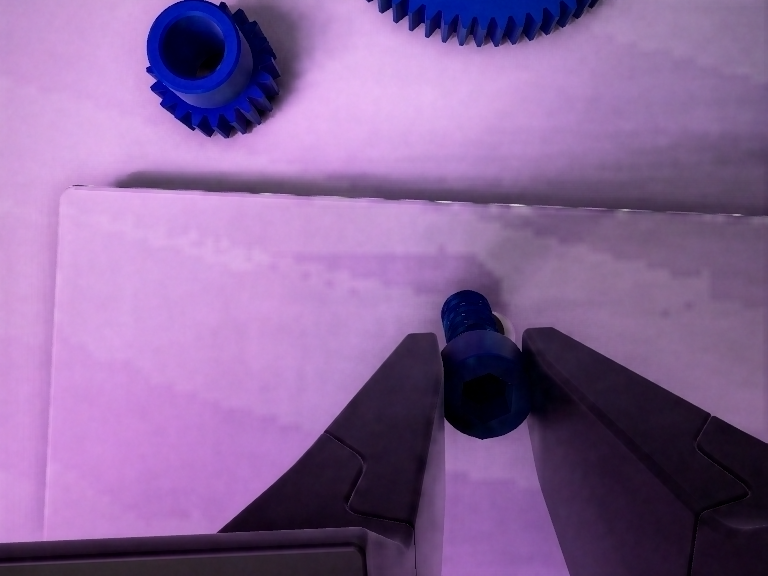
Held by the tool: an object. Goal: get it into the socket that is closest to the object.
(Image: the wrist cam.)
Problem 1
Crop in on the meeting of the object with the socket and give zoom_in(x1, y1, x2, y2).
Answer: zoom_in(340, 220, 540, 420)
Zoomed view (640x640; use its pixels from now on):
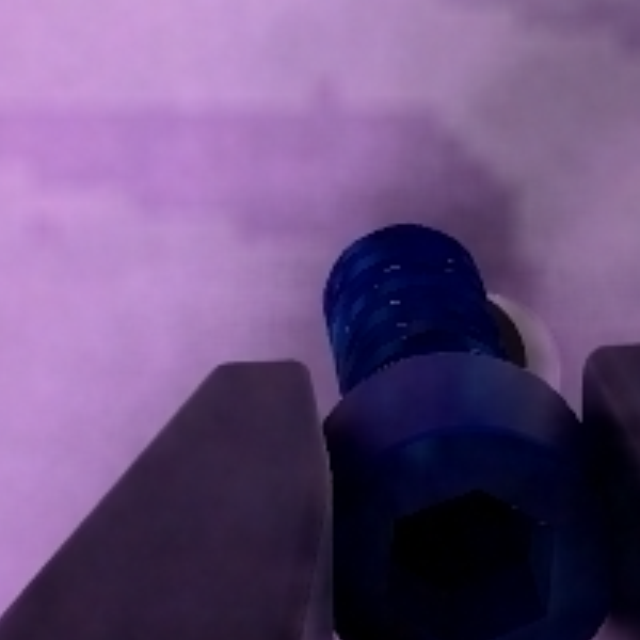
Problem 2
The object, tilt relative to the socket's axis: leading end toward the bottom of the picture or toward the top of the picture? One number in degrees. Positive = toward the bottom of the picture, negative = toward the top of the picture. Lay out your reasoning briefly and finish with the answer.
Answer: Leading end at (401, 293)
20 mm back along its center line: (443, 473)
If it were straight, that would be at (433, 305)
The difference has a component of 169.5 px toward the bottom of the picture
At about 22.77 px/mm, that's 169.5 / 22.77 = 7.4 mm
Its tail end leans asin(7.4 / 20) = 22° that way, so its leading end points toward the top of the picture
Answer: -22
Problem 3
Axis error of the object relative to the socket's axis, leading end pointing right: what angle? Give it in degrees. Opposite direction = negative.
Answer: -2
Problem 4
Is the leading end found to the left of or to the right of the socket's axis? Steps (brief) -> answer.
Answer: Leading end at (401, 293), socket at (472, 379)
Gap along the axis ≈ 3.3 mm
Pushed straight in, it lands at (397, 292)
Its miss has a component of 75.0 px left
Scale that way ≈ 19.0 px/mm
Offset = 75.0 / 19.0 = 3.9 mm
Answer: left
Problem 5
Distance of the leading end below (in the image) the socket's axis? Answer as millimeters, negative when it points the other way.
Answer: -4.6
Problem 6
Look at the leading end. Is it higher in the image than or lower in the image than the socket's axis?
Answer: higher
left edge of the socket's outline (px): (386, 379)
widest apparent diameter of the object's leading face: 161 px
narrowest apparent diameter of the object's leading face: 145 px
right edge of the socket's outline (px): (558, 379)
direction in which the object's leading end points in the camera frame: [0.00, -0.37, 0.93]
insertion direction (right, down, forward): [0.03, 0.00, 1.00]
